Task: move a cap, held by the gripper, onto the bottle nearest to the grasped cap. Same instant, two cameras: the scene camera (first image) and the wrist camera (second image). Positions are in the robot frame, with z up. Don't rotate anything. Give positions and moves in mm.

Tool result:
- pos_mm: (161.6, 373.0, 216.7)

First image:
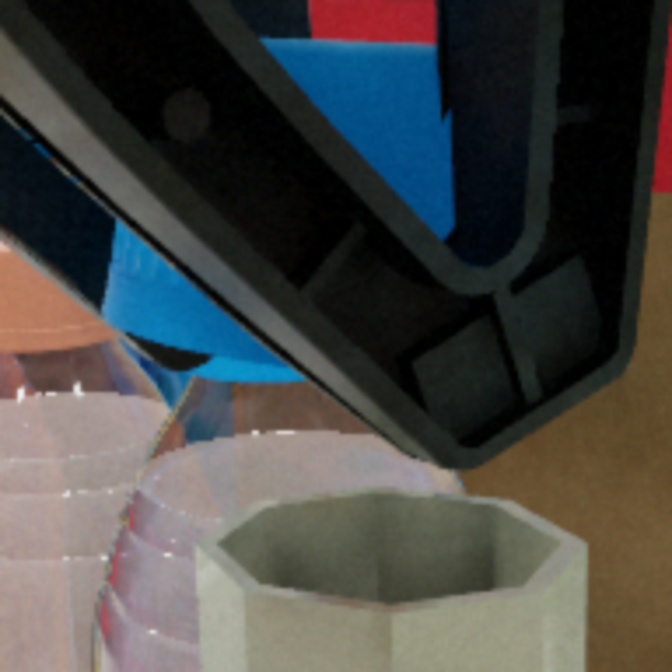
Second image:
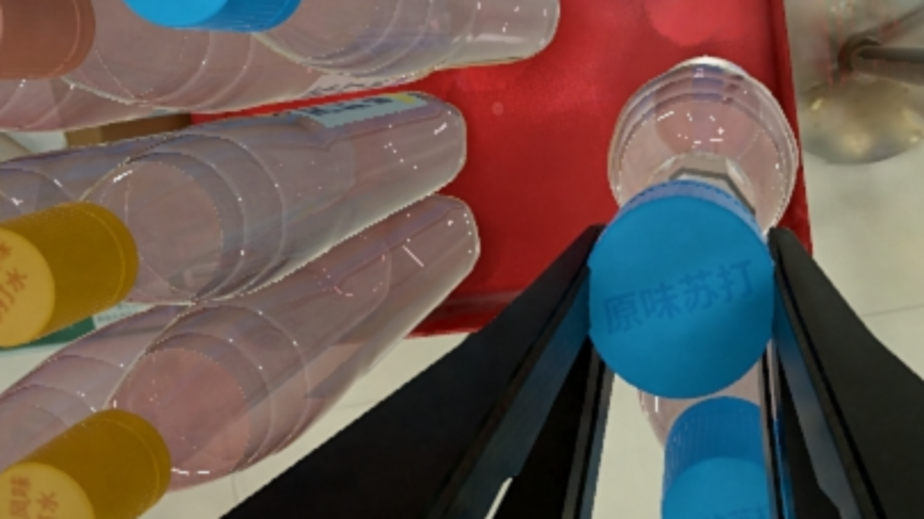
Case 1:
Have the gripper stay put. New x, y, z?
(161.6, 373.0, 216.7)

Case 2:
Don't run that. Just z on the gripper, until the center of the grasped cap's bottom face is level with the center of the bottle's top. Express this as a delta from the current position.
(0.0, 0.0, -15.5)
